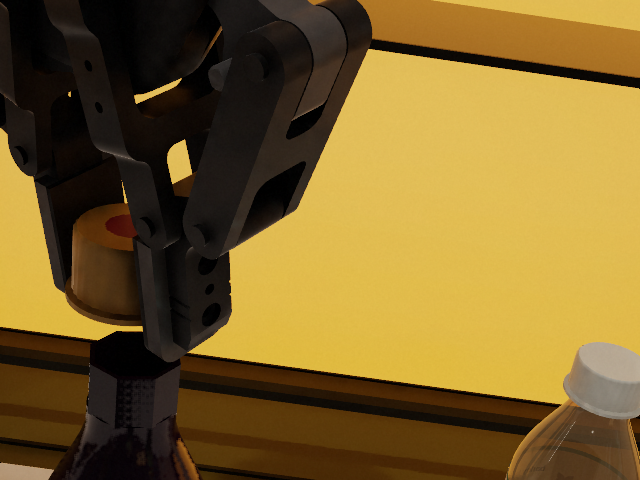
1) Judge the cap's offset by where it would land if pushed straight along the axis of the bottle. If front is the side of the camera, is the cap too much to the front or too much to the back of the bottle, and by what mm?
Too much to the front, 2.4 mm.
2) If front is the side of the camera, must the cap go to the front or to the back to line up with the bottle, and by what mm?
To the back, 2.4 mm.
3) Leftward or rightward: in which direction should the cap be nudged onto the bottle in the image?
Rightward
